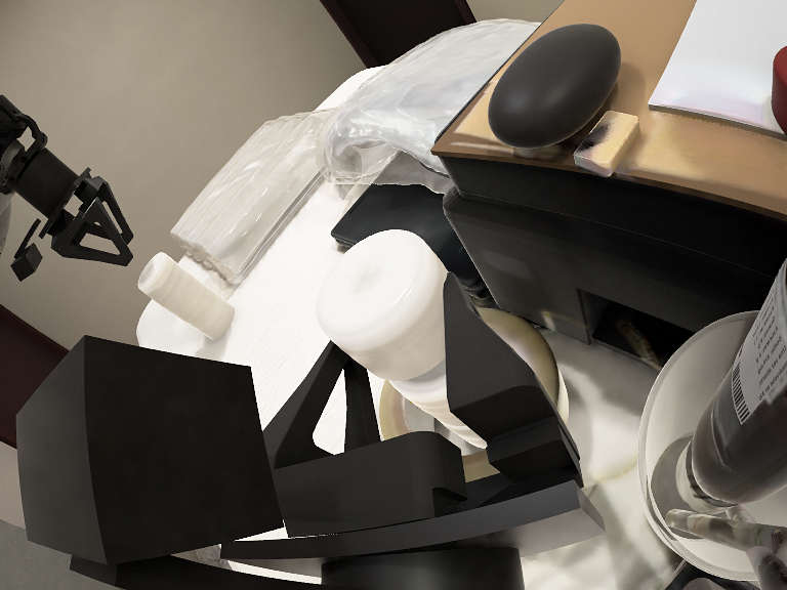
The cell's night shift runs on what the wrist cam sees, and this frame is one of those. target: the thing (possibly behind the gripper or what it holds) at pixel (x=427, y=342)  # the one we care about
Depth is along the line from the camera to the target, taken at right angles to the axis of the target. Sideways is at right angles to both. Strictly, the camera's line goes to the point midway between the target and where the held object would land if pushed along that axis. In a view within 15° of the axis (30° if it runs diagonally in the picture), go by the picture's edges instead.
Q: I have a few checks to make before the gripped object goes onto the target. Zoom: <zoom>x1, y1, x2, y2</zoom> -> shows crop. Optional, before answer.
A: <zoom>280, 240, 500, 460</zoom>
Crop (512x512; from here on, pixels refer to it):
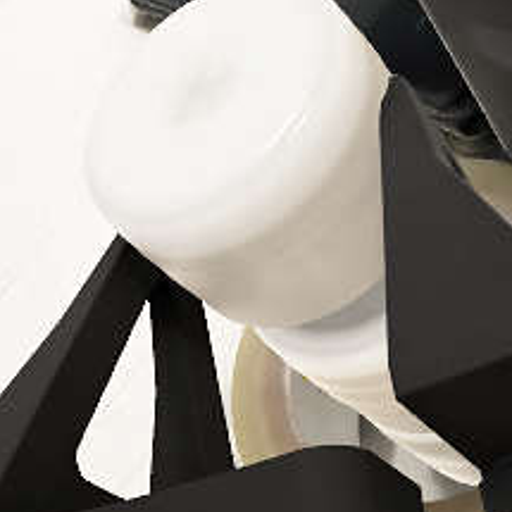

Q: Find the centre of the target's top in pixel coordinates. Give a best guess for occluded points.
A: (342, 239)

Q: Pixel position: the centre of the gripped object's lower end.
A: (303, 197)

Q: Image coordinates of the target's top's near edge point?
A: (415, 315)

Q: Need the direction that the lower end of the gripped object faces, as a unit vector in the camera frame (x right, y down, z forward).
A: [0.53, 0.56, 0.64]

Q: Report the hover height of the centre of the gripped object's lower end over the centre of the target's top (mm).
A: 17.7 mm

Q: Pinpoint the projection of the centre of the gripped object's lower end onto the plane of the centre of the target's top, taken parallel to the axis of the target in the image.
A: (343, 239)

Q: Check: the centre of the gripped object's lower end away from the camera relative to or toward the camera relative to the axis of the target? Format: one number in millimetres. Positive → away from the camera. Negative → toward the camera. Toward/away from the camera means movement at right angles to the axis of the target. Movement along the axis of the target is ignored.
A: -0.2

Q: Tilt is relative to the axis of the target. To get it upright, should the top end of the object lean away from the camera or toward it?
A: toward
